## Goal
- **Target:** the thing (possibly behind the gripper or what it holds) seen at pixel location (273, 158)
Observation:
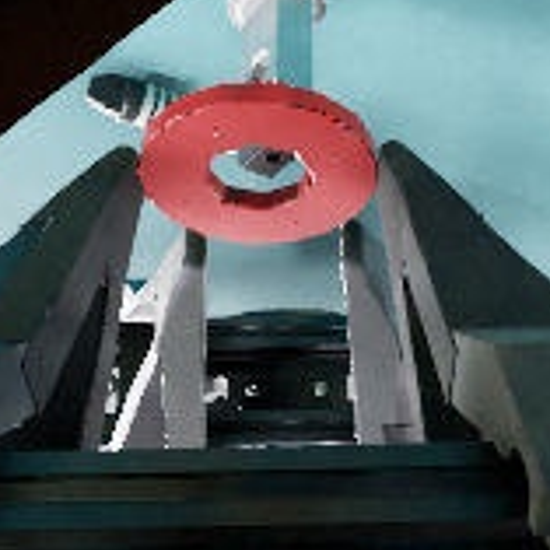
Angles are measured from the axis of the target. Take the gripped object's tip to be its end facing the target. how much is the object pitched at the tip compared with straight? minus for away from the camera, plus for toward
-3°
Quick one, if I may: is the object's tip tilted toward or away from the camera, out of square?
Away
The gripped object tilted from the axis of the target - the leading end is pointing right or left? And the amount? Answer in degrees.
0°
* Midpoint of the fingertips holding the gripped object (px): (259, 180)
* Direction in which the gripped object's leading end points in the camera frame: [0.00, -0.80, 0.60]
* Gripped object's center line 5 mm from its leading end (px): (258, 180)
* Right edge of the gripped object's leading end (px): (377, 161)
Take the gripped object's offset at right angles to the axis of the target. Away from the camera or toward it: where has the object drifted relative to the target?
Toward it
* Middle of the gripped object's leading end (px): (258, 158)
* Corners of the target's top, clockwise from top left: (238, 168), (276, 135), (310, 148), (271, 180)
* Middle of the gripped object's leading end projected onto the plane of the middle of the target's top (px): (259, 136)
